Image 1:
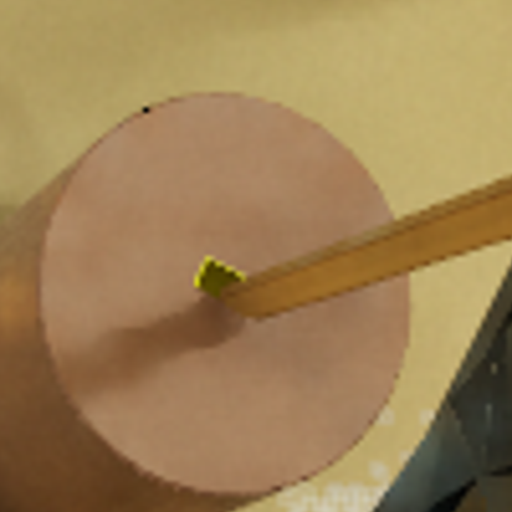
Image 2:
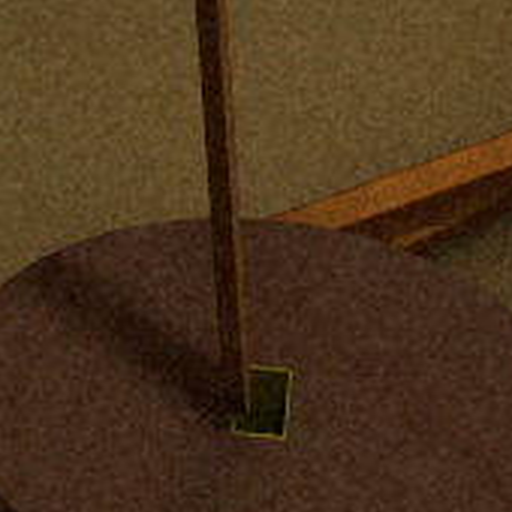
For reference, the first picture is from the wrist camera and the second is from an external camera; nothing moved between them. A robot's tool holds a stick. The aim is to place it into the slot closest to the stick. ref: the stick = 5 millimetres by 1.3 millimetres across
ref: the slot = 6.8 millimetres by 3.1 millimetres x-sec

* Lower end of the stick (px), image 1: [237, 305]
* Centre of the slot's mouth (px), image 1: [230, 287]
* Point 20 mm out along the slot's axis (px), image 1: [298, 244]
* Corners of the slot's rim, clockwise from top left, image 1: [207, 258], [265, 288], [254, 316], [196, 286]
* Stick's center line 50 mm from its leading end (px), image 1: [374, 256]
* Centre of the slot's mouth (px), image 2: [262, 401]
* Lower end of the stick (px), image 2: [239, 407]
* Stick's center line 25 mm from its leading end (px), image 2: [215, 69]
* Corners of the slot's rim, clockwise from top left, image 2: [241, 367], [289, 372], [283, 436], [234, 431]
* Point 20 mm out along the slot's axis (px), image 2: [290, 142]
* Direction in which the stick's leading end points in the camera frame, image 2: [0.06, 0.85, 0.52]
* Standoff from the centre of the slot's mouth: 0.3 mm
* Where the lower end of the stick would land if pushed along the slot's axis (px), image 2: [238, 411]
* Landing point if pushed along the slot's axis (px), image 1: [236, 305]

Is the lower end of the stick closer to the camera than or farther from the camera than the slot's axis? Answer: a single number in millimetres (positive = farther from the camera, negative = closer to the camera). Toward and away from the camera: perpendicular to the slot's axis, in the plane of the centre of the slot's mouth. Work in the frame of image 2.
-1.3

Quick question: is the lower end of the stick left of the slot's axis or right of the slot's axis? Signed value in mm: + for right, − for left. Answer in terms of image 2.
-1.4

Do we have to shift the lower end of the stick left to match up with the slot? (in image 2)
No

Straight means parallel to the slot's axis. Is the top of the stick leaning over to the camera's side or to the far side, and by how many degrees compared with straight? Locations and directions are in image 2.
To the far side, 2 degrees.

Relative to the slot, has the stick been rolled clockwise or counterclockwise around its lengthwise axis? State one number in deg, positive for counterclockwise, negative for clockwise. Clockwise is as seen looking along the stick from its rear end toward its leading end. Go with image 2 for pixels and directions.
-1

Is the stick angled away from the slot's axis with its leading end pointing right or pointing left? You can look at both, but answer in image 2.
Right

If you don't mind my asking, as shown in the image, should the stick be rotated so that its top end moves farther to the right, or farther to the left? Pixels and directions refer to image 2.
Its top end should move 8° farther to the right.

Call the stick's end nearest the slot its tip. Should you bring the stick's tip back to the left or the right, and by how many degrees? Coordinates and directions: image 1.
The left, 5°

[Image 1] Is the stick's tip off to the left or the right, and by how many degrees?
The right, 5°

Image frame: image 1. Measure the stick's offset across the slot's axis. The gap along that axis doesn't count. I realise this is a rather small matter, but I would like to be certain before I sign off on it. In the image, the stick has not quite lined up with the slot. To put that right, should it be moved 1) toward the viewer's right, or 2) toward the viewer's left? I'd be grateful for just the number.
2

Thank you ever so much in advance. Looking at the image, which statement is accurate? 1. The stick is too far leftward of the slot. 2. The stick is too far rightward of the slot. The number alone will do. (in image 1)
2
